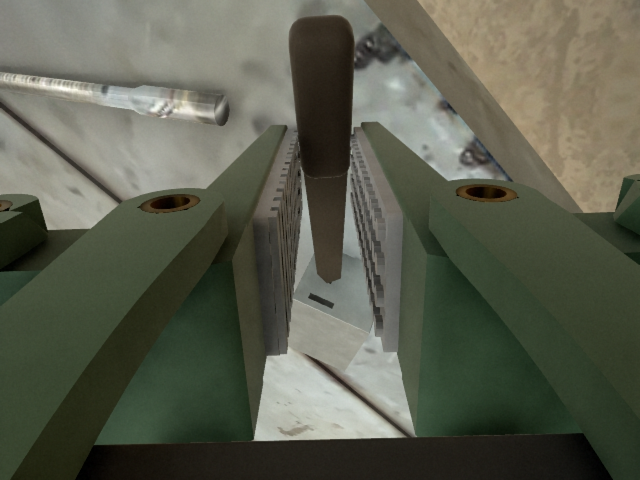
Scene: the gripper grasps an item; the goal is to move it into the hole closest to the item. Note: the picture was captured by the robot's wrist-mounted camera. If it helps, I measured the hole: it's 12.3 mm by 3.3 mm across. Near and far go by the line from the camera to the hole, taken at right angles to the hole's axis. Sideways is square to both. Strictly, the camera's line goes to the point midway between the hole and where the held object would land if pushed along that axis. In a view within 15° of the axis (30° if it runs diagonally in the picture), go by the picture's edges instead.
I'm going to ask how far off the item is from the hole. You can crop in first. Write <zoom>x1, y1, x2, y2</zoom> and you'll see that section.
<zoom>260, 220, 390, 350</zoom>
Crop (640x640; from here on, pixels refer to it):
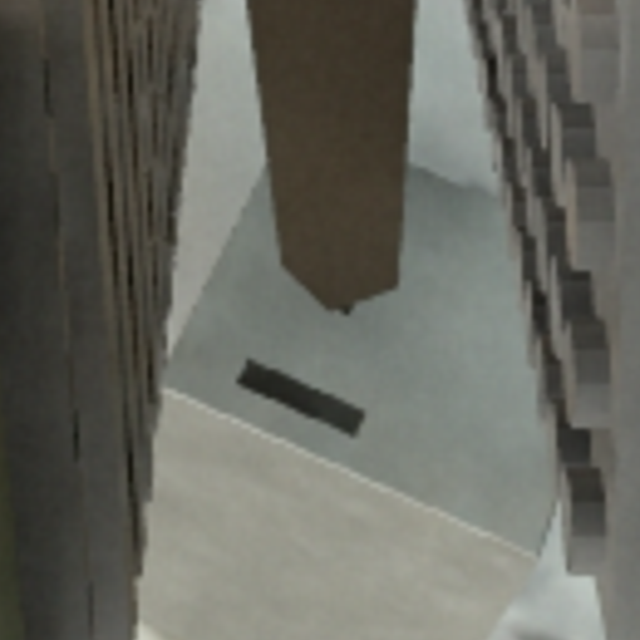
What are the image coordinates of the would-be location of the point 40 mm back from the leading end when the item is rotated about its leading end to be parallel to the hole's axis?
(473,3)
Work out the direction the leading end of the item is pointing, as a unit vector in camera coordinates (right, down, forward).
[0.03, 0.51, 0.86]
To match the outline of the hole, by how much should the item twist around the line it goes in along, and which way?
Clockwise, 24.9°.
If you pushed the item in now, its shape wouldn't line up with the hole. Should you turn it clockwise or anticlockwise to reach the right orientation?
Turn it clockwise.
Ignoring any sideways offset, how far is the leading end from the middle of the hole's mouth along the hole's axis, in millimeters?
16.2 mm
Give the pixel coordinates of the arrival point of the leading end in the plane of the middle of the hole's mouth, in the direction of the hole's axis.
(295,401)
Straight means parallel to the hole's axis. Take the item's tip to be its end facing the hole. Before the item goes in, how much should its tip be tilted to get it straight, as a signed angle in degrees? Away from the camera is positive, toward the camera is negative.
-14.8°
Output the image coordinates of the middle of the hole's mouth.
(301,397)
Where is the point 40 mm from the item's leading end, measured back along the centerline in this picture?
(330,66)
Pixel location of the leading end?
(338,304)
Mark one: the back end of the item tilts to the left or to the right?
left
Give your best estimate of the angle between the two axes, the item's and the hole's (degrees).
18.3°
